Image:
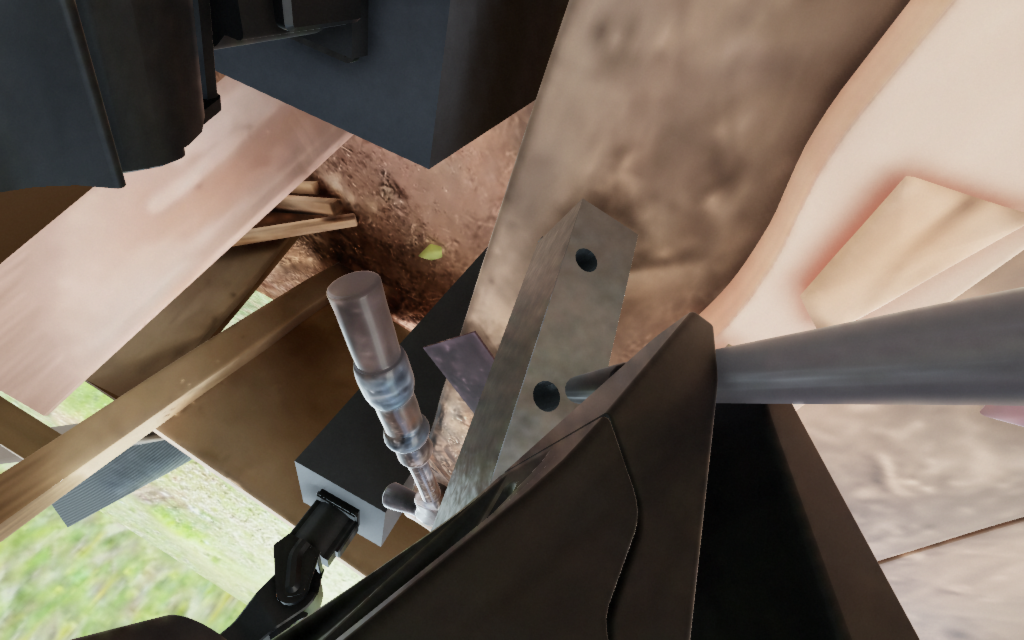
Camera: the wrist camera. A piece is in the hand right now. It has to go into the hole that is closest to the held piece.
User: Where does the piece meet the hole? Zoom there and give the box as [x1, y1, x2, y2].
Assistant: [510, 320, 640, 450]
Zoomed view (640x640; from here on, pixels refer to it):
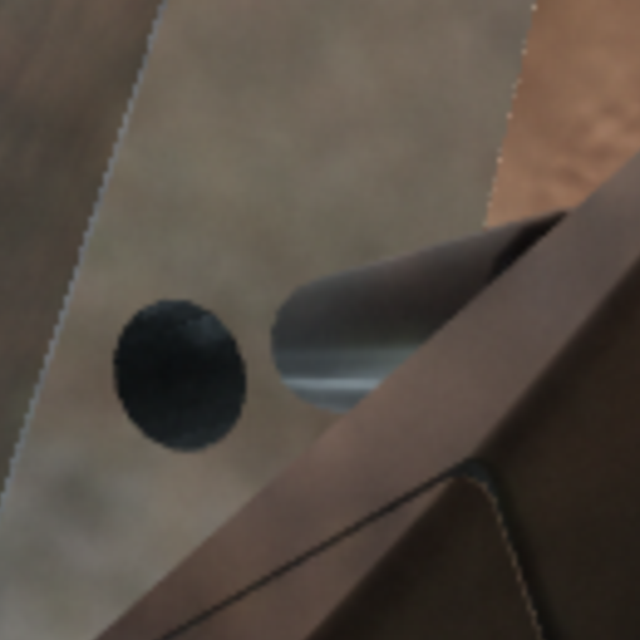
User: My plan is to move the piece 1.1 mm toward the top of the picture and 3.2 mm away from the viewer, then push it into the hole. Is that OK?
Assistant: No. That move goes the wrong way. Tilt the piece's tail end 3 degrees toward the top of the picture and 20 degrees away from the viewer, pivoting on its leading end. Move the piece 1.1 mm toward the top of the picture and 3.2 mm toward the viewer. Then guide it straight in.
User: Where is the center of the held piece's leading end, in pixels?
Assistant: (329, 344)
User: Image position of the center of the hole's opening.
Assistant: (180, 374)
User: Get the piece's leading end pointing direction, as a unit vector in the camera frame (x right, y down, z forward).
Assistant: [-0.12, 0.18, 0.98]
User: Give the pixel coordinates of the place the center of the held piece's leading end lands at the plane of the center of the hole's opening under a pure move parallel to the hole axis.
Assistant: (224, 378)
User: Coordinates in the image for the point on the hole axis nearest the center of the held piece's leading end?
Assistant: (284, 340)
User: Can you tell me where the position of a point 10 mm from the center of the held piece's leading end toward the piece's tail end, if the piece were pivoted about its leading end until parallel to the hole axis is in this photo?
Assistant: (423, 313)
